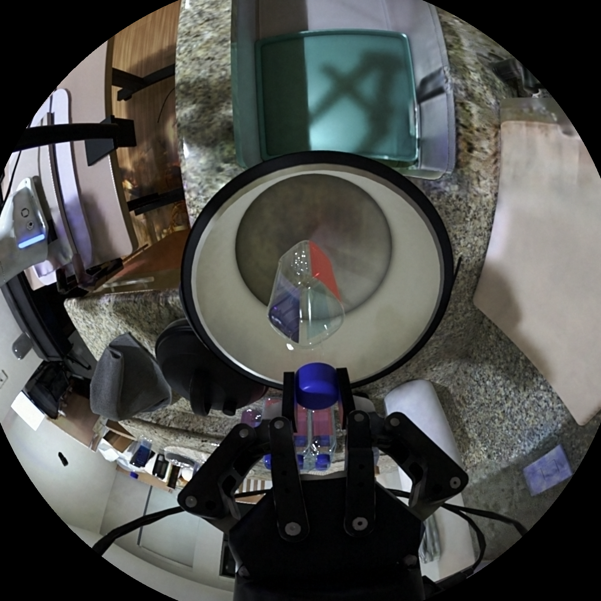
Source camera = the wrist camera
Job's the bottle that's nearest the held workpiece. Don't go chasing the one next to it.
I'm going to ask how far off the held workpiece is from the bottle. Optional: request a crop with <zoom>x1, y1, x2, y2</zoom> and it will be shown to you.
<zoom>270, 300, 380, 410</zoom>
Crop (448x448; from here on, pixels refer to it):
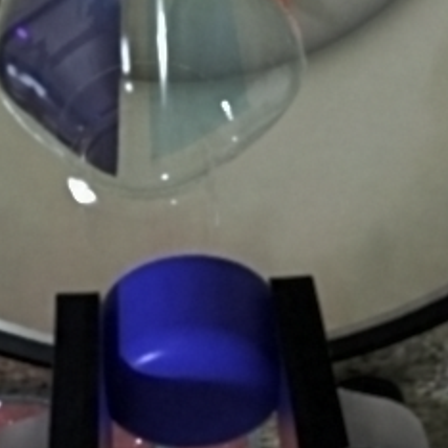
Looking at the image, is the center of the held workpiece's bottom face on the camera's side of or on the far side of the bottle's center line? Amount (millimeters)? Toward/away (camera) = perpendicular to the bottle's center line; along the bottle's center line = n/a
far side, 7.5 mm
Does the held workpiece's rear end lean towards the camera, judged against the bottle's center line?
yes
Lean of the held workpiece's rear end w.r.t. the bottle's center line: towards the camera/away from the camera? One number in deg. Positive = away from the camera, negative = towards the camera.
-6
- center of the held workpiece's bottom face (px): x=189, y=317
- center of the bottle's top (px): x=150, y=222
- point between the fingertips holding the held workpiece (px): x=187, y=321
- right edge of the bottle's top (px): x=220, y=219
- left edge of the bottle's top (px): x=80, y=224
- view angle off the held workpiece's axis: 47 degrees
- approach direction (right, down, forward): [0.01, -0.54, 0.84]
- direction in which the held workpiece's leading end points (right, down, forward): [0.02, -0.46, 0.89]
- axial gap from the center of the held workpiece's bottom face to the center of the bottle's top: 16.7 mm
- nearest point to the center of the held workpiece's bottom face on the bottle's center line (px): x=151, y=292
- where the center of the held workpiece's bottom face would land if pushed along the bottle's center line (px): x=185, y=247
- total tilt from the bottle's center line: 6 degrees
